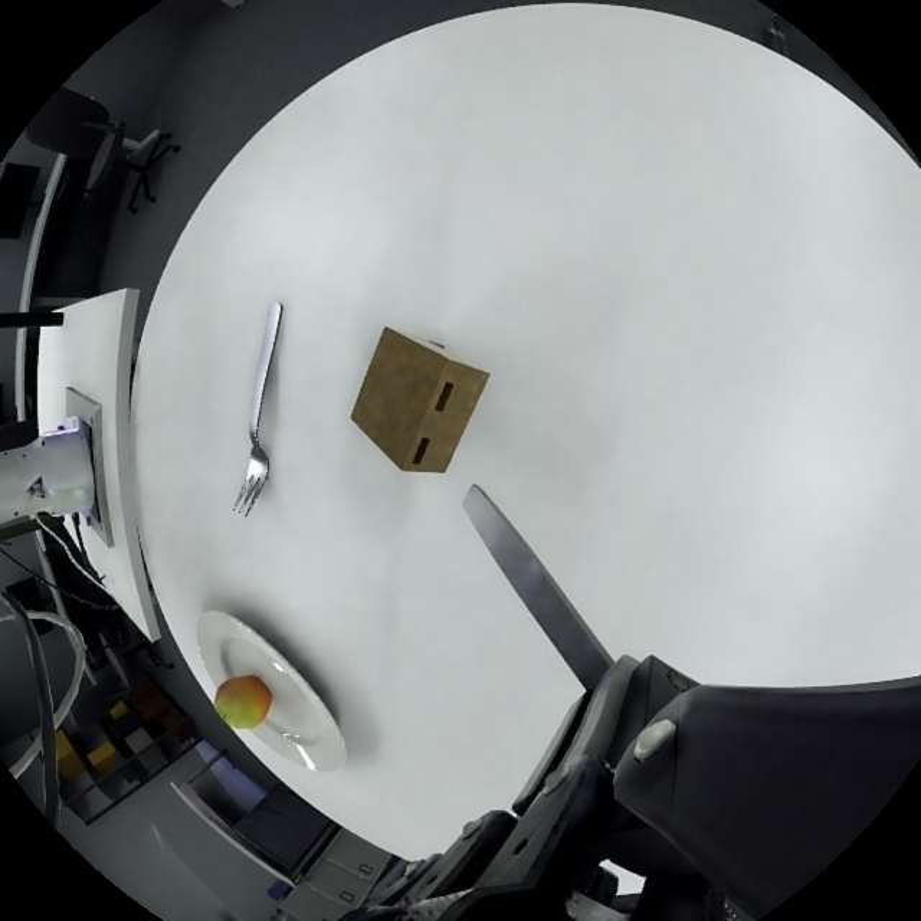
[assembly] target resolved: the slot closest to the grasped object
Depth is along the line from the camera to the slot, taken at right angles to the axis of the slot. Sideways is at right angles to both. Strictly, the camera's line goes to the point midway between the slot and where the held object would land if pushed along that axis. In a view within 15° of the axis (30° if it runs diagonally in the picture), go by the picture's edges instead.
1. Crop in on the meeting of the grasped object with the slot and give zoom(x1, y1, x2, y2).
zoom(340, 350, 570, 580)
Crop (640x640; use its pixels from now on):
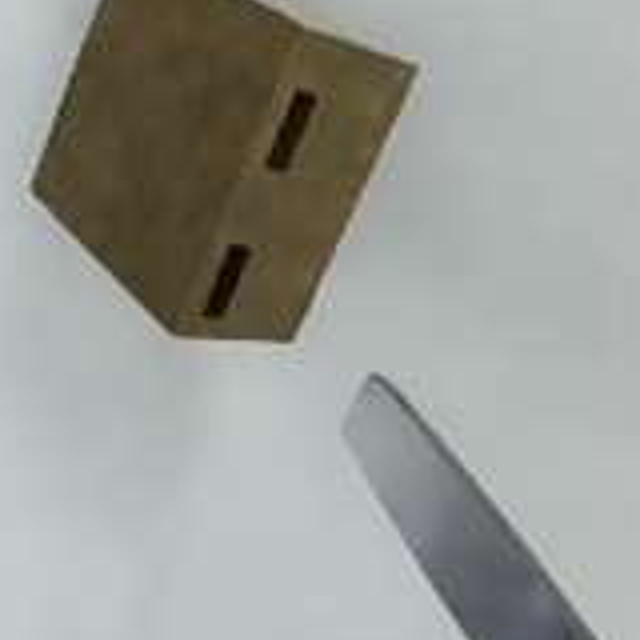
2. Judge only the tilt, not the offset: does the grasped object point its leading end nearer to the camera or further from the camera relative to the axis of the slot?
Further
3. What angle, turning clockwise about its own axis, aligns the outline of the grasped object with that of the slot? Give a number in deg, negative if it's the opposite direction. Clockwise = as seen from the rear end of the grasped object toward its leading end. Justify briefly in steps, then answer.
Across its leading end, its midline runs from (346, 432) to (378, 372)
Matched to the slot, that would run from (348, 432) to (376, 372)
So it's rolled about 4° clockwise
Final answer: -4
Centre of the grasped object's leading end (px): (362, 403)
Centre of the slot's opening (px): (226, 282)
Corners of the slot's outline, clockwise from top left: (230, 243), (253, 246), (222, 319), (199, 317)
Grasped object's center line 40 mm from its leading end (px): (489, 579)
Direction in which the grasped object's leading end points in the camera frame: [-0.34, -0.43, 0.84]
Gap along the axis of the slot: 34.8 mm
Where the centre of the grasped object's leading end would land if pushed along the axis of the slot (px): (225, 282)
